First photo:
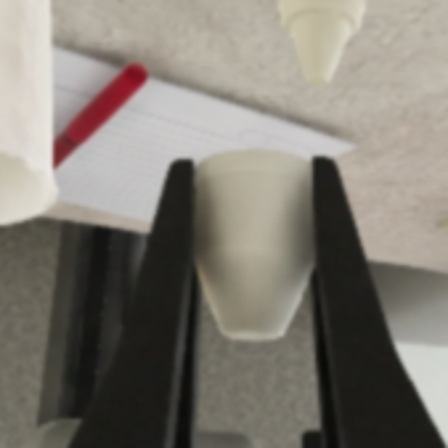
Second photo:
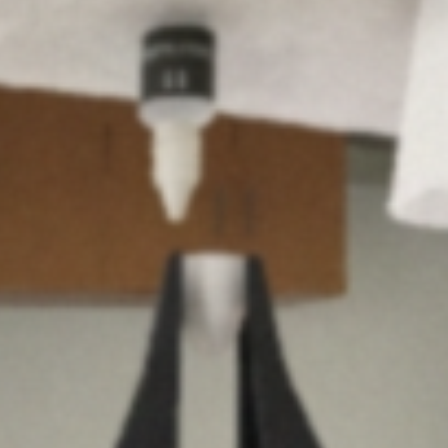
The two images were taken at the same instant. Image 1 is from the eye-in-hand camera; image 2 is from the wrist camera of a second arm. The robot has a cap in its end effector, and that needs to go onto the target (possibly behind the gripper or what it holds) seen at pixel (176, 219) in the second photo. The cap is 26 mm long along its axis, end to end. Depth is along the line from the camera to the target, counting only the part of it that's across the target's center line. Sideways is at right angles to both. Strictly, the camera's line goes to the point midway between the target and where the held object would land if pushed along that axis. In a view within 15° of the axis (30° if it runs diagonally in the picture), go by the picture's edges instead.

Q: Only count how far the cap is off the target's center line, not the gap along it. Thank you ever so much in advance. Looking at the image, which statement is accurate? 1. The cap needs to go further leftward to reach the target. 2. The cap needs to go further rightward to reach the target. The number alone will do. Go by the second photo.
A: 1
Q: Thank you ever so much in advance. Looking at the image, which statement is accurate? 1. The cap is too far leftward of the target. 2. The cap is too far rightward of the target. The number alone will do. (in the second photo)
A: 2
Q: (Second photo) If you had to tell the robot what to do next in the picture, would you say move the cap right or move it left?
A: I'd say move it left.
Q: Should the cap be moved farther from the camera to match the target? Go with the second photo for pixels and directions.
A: Yes
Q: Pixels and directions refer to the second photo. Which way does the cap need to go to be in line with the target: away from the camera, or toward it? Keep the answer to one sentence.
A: It needs to go away from the camera.
